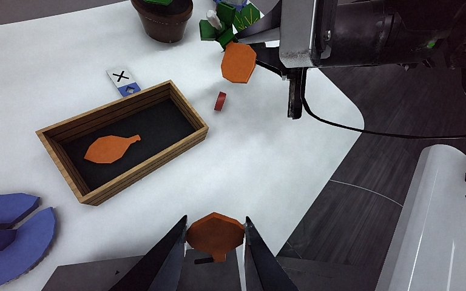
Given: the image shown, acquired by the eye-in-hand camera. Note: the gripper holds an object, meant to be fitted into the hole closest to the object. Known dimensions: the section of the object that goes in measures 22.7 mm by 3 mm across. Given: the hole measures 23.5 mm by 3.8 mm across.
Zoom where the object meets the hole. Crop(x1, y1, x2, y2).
crop(150, 141, 300, 291)
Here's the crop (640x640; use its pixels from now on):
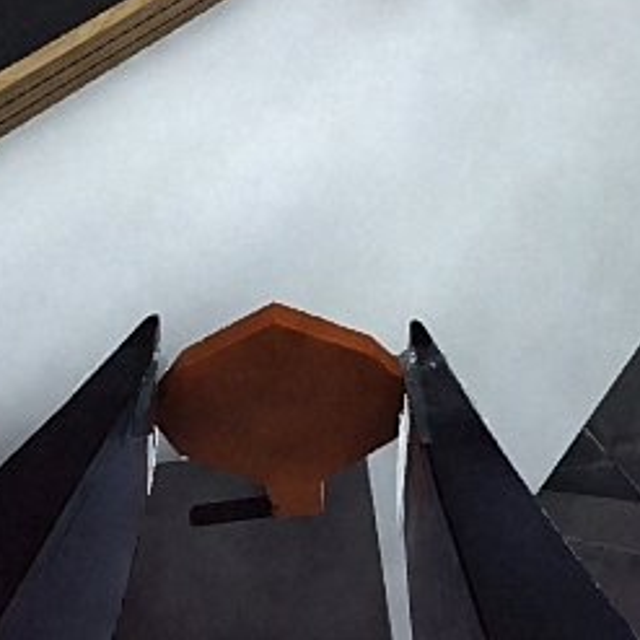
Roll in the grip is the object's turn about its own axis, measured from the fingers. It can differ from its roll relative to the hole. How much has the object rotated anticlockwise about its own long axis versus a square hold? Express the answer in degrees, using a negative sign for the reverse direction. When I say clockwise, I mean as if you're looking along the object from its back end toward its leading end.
4
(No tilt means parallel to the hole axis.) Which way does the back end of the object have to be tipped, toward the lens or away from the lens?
Away from the lens
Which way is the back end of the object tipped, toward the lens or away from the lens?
Toward the lens
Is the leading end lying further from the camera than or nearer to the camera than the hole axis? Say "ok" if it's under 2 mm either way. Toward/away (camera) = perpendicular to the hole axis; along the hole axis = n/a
Nearer
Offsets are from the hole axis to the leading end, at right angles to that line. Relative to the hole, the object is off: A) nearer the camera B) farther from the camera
A
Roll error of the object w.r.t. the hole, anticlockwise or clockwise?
Clockwise
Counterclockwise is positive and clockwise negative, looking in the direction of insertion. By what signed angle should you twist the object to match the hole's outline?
+3°
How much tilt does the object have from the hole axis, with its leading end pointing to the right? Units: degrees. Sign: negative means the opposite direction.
2
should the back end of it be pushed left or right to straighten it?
right
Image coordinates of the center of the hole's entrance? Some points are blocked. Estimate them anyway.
(255, 507)
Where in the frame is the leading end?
(297, 505)
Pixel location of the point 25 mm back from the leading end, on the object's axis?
(289, 438)
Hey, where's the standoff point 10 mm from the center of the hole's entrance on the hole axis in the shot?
(251, 476)
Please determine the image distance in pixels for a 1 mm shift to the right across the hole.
5.6
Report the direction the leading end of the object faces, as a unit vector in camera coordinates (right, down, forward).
[0.00, 0.77, 0.64]
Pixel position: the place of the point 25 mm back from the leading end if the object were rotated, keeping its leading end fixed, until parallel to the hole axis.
(289, 406)
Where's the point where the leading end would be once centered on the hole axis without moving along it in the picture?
(246, 438)
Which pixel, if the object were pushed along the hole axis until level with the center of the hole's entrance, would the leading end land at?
(303, 574)
